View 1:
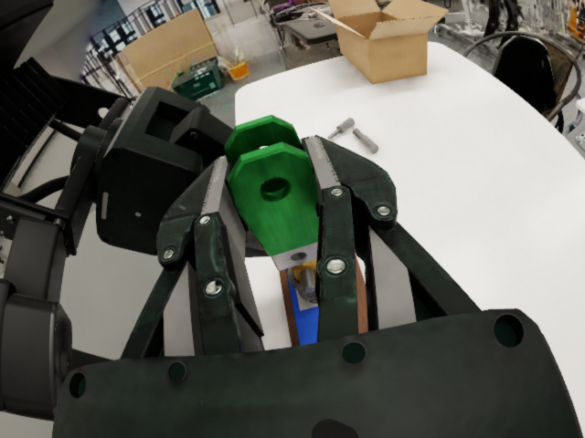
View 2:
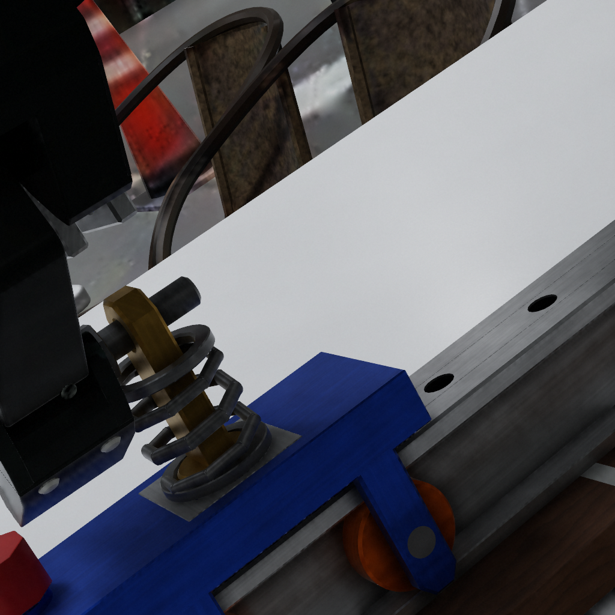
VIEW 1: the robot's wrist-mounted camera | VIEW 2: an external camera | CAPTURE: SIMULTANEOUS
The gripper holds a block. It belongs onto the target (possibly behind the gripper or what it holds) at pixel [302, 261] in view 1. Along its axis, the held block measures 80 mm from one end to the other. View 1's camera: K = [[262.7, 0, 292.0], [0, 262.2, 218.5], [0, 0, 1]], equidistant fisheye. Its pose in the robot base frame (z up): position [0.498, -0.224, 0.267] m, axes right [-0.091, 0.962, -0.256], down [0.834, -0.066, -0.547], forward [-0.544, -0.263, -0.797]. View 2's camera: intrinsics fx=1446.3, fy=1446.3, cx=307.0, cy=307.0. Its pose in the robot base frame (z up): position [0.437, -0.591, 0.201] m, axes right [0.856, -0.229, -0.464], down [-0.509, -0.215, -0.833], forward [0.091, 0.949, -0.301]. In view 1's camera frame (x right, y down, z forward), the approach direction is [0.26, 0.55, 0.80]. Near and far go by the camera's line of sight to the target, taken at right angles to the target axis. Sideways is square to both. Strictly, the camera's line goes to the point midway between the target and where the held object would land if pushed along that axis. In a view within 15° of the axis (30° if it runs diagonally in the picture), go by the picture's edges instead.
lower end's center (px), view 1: x=296, y=250
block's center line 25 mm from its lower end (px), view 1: x=288, y=226
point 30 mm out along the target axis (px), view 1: x=289, y=237
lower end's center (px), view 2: x=86, y=240
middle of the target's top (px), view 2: x=119, y=293
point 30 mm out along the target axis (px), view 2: x=52, y=182
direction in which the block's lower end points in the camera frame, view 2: [0.51, 0.83, 0.23]
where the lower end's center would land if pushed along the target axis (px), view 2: x=119, y=294
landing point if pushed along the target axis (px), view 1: x=302, y=261
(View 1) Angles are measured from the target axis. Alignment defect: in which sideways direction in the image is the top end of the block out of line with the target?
Right
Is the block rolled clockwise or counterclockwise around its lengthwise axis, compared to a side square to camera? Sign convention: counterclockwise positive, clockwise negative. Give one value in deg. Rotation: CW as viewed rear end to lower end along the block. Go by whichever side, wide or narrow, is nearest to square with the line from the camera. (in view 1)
-1
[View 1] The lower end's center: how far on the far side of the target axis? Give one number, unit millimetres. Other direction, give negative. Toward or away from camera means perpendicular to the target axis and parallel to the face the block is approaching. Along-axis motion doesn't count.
0.3
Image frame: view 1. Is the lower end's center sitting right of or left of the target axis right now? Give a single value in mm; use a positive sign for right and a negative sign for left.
-0.2
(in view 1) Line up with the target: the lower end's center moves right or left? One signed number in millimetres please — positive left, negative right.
-0.2
